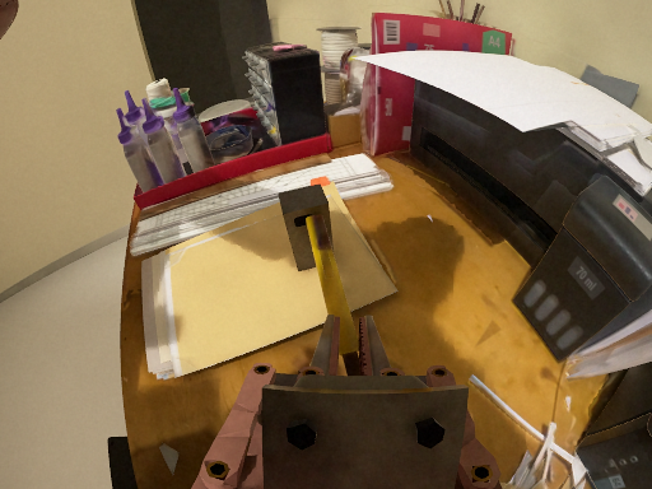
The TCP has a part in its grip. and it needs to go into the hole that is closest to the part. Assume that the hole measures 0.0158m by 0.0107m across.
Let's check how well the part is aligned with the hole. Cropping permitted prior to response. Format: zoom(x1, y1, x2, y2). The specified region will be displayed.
zoom(260, 190, 390, 320)
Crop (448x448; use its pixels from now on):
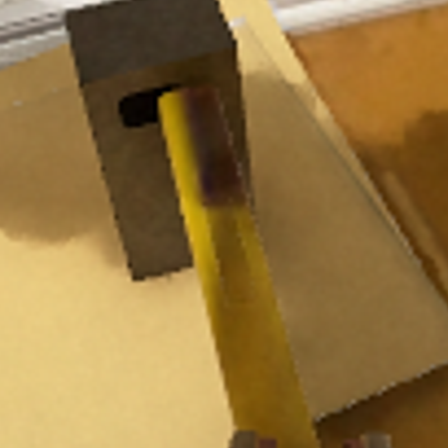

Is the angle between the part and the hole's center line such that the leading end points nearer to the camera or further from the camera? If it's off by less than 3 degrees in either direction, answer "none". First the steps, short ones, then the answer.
If it were straight, the part would be seen about 42° from end-on
It's seen about 47° from end-on
Its back end leans 47 - 42 = 5° further from the camera, so its leading end points nearer to the camera
Answer: Nearer

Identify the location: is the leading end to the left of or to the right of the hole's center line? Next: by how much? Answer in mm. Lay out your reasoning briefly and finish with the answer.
Leading end at (186, 95), hole at (152, 106)
Gap along the axis ≈ 1.2 mm
Pushed straight in, it lands at (185, 92)
Its miss has a component of 35.9 px to the right
Scale that way ≈ 4.3 px/mm
Offset = 35.9 / 4.3 = 8.3 mm
Answer: 8.3 mm right

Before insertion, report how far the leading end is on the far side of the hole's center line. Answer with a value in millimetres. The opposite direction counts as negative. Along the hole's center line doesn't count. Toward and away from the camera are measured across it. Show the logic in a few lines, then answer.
Leading end at (186, 95), hole at (152, 106)
Gap along the axis ≈ 1.2 mm
Pushed straight in, it lands at (185, 92)
Its miss has a component of 2.8 px nearer to the camera
Scale that way ≈ 3.18 px/mm
Offset = 2.8 / 3.18 = 0.9 mm
Answer: -0.9

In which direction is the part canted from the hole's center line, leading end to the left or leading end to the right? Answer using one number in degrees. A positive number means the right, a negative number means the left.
3

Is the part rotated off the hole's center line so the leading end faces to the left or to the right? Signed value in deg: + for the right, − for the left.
3

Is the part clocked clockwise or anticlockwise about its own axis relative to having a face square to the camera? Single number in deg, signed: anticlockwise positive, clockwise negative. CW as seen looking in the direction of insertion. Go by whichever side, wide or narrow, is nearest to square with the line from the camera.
-4

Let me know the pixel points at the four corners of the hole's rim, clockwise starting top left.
(115, 97), (182, 81), (187, 114), (123, 131)

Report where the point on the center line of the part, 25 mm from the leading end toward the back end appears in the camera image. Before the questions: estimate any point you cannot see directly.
(208, 177)

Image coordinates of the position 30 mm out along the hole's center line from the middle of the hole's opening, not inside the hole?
(180, 197)

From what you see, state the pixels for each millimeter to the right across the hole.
4.3

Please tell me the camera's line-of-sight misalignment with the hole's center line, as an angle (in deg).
42

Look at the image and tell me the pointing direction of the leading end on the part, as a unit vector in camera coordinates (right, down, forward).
[-0.21, -0.77, 0.61]

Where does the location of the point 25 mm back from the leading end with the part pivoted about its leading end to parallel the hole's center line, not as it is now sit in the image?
(213, 170)
